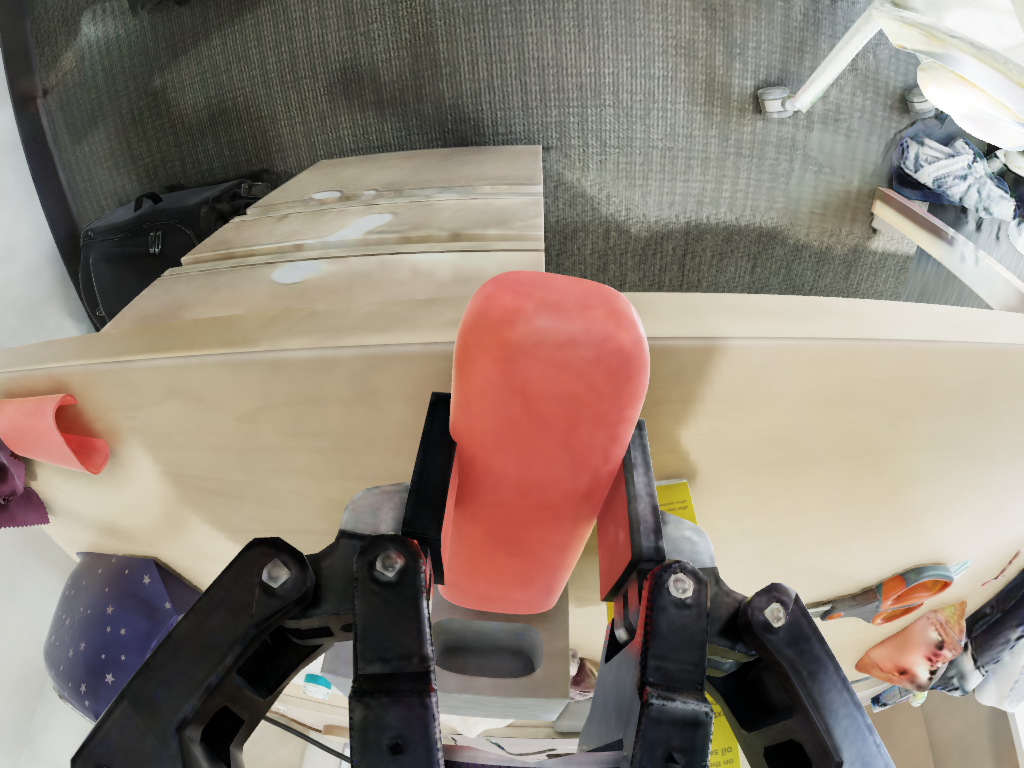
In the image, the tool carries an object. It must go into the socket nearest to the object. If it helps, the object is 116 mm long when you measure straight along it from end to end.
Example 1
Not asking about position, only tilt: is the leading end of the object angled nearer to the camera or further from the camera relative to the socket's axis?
further
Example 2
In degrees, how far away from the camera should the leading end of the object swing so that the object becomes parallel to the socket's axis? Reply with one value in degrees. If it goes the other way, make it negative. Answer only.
-3
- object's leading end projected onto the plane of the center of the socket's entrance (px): [497, 605]
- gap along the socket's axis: 18.8 mm
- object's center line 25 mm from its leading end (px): [506, 553]
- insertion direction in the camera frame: [-0.05, 0.77, 0.64]
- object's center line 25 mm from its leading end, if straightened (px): [500, 549]
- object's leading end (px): [498, 584]
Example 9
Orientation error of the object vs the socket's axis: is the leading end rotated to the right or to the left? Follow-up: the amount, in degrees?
4 degrees left
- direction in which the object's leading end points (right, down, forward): [-0.12, 0.73, 0.67]
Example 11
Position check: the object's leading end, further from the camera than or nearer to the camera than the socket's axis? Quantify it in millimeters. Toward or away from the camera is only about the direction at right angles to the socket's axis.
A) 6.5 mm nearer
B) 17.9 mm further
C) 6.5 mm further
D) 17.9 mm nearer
B
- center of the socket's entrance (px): [484, 648]
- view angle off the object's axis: 24 degrees
